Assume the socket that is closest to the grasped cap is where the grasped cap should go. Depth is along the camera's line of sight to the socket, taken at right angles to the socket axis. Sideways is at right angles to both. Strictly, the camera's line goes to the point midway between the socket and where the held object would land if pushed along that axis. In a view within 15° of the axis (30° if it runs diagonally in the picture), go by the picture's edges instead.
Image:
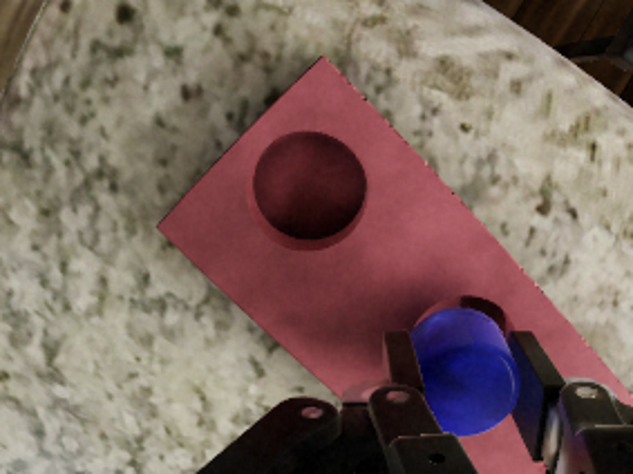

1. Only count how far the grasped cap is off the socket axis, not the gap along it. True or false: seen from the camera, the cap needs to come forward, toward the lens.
False
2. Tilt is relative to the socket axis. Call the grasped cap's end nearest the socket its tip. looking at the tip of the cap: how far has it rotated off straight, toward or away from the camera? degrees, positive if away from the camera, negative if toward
-4.2°
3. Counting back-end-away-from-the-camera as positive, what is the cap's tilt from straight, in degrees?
4.2 degrees
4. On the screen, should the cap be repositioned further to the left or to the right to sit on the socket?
It should be repositioned further to the right.
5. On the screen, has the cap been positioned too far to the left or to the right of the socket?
It has been positioned too far to the left.
